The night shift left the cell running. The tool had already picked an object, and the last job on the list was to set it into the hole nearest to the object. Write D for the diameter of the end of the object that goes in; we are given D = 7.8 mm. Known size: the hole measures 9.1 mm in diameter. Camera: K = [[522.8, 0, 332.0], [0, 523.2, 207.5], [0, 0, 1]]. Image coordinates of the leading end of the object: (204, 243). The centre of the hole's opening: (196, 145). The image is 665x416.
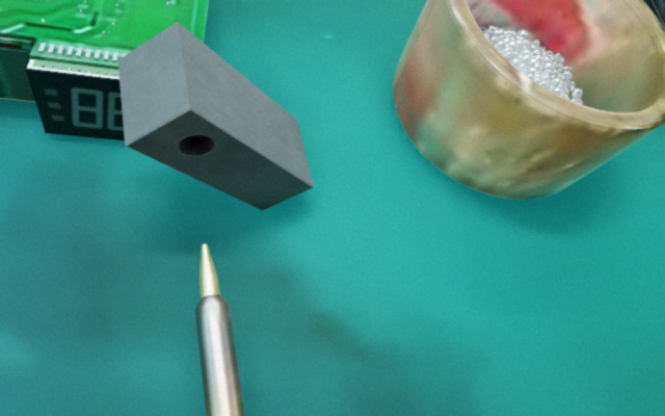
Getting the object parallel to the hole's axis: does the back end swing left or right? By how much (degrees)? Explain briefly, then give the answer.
Leading end at (204, 243)
30 mm back along its center line: (220, 370)
If it were straight, that would be at (222, 370)
The difference has a component of 2.1 px left
At about 4.78 px/mm, that's 2.1 / 4.78 = 0.4 mm
Its back end leans asin(0.4 / 30) = 1° that way, so its leading end points right
Answer: right, 1°

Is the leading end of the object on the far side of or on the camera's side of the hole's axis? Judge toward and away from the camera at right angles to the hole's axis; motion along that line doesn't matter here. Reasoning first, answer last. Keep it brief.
Leading end at (204, 243), hole at (196, 145)
Gap along the axis ≈ 26.4 mm
Pushed straight in, it lands at (190, 150)
Its miss has a component of 4.4 px away from the camera
Scale that way ≈ 2.11 px/mm
Offset = 4.4 / 2.11 = 2.1 mm
Answer: far side

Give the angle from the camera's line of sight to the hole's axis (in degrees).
57°

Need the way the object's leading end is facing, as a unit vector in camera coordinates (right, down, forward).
[-0.22, -0.88, 0.42]

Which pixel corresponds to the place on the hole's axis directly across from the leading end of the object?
(210, 239)
